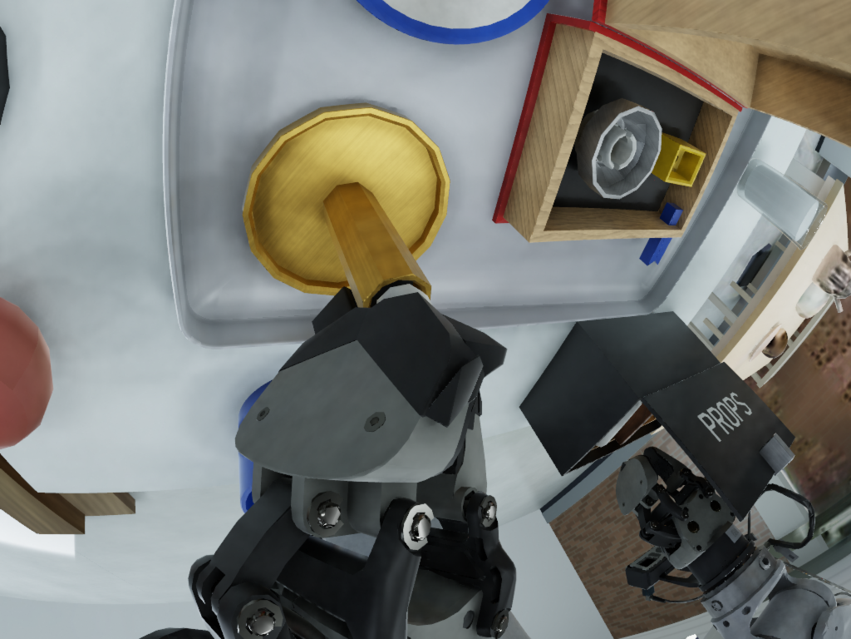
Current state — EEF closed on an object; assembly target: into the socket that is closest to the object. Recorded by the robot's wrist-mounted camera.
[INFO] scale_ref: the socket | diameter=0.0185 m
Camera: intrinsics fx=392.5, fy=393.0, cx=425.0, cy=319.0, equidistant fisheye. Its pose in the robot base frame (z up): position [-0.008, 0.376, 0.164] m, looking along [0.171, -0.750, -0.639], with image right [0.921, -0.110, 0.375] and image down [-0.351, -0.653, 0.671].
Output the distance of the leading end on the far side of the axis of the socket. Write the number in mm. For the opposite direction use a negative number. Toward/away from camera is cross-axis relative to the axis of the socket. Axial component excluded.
-4
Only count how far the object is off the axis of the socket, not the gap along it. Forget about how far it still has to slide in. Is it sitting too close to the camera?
Yes
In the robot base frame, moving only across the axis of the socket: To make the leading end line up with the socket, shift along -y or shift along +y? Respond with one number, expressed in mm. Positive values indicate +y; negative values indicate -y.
-4
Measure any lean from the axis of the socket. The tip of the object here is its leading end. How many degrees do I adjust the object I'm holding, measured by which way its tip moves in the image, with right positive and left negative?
-3.1°
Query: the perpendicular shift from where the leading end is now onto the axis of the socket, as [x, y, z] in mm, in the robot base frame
[0.0, -4.4, 0.0]
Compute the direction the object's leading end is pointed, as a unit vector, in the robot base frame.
[0.05, 0.04, -1.00]
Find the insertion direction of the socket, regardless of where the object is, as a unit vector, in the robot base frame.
[0.00, 0.00, -1.00]
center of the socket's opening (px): (398, 305)
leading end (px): (399, 301)
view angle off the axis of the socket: 46.5°
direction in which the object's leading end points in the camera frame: [-0.33, -0.71, 0.62]
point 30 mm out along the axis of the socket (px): (434, 375)
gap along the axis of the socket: 3 mm
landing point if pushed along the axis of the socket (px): (395, 295)
